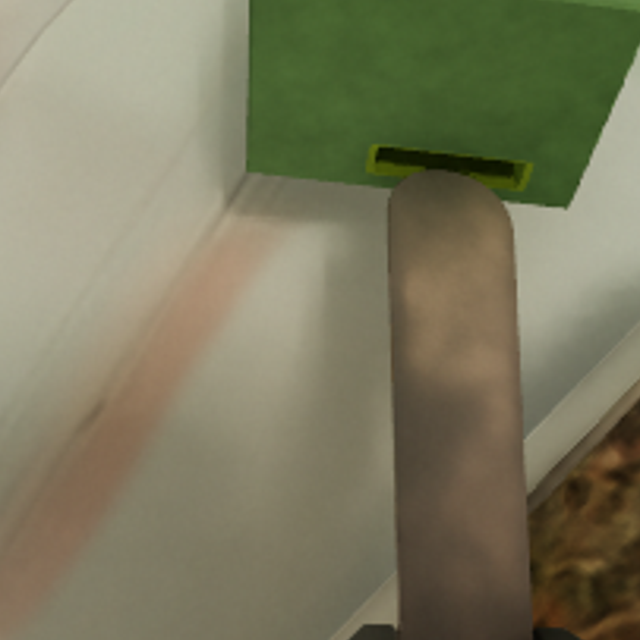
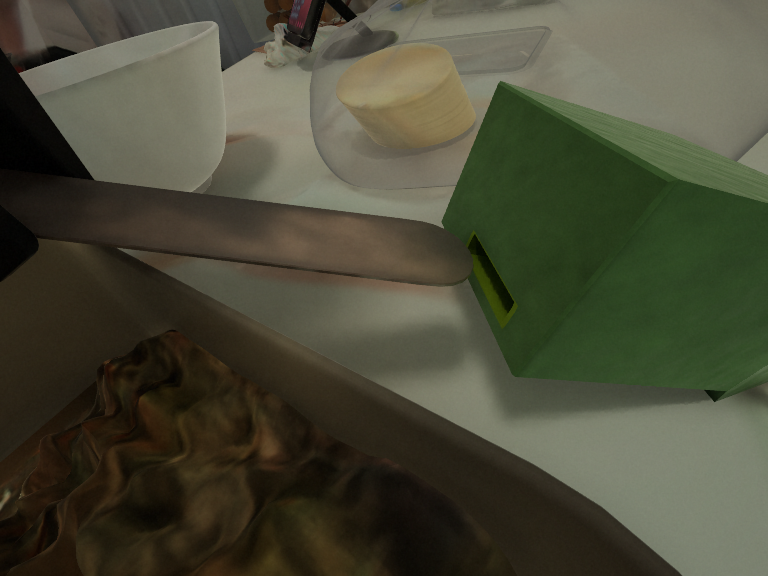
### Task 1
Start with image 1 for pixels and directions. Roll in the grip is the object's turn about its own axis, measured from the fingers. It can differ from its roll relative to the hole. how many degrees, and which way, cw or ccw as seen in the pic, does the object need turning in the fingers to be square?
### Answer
13° ccw
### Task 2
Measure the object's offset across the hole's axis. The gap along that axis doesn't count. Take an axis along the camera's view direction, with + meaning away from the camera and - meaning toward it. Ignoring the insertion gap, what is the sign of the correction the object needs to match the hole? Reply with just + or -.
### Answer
+
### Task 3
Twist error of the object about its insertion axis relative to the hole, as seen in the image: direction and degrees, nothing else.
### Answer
clockwise 5°
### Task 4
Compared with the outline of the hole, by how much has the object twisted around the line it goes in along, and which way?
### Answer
Clockwise, 5°.
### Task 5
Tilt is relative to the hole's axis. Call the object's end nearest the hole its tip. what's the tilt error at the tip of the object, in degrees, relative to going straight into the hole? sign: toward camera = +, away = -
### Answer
+2°
